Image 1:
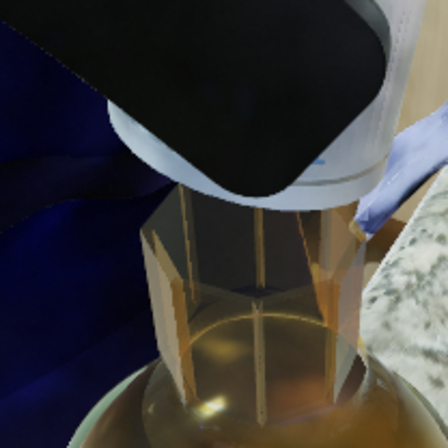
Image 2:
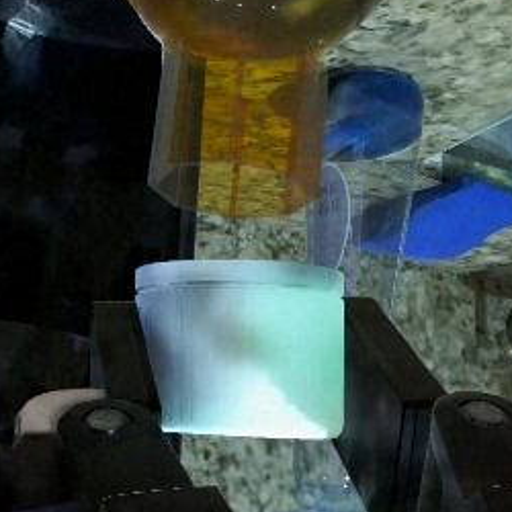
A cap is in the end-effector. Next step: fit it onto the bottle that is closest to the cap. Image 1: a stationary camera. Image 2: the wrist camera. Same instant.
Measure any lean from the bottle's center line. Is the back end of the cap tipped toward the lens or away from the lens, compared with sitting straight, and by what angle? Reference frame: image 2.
Away from the lens, 8.4°

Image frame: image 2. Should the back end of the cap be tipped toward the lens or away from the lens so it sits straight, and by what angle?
Toward the lens, 8.4°

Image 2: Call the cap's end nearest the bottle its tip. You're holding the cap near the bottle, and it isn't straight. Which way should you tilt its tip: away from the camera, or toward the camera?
away

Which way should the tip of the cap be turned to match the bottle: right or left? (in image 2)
Right

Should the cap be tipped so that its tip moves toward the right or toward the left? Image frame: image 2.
Its tip should move toward the right.

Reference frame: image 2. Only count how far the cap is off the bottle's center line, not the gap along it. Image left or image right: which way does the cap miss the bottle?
Image right

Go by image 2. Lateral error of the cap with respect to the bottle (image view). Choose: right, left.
Right
